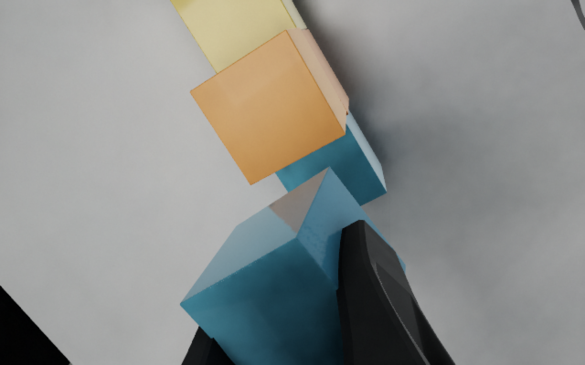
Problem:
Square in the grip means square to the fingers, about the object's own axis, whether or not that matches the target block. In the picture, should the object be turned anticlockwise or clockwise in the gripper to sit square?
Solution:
clockwise
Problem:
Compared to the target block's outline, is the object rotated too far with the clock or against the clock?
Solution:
against
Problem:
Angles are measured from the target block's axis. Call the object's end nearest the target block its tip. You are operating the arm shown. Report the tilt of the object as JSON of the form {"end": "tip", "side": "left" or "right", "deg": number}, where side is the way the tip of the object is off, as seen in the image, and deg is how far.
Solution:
{"end": "tip", "side": "right", "deg": 7}
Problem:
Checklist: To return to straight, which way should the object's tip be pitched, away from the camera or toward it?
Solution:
The tip should be pitched 5° away from the camera.
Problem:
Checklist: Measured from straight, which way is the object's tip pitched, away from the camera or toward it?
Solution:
The tip is pitched 5° toward the camera.
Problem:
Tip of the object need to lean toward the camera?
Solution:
No
